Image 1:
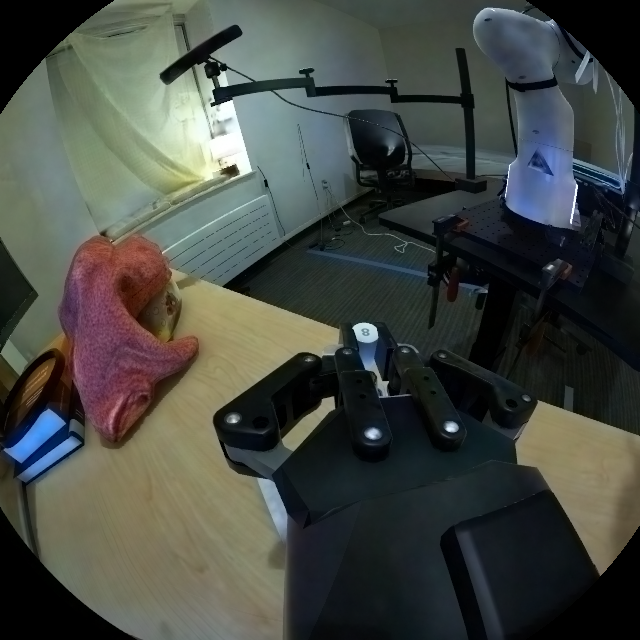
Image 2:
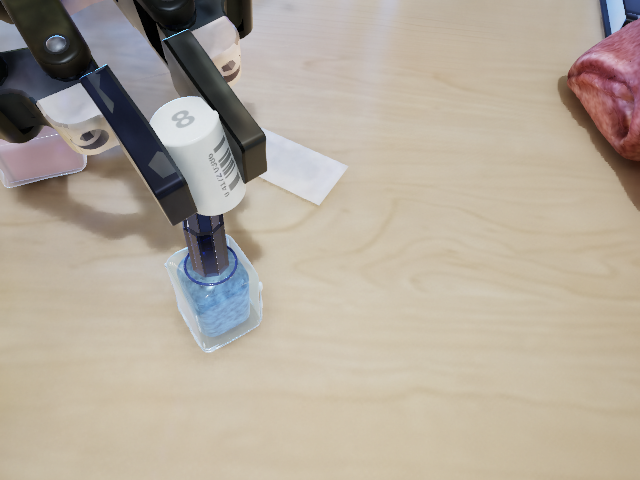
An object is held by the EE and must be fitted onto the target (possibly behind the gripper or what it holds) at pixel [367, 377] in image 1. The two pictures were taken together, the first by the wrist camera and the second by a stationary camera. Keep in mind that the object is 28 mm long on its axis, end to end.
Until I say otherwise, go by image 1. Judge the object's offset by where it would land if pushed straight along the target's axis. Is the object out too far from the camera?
Yes
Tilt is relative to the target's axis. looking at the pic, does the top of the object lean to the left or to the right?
right
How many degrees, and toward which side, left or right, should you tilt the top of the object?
11.6 degrees, left
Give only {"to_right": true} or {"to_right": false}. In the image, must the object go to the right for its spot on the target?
{"to_right": true}
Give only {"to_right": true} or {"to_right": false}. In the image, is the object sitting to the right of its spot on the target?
{"to_right": false}
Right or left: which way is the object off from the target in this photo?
It's off to the left.
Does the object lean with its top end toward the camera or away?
toward
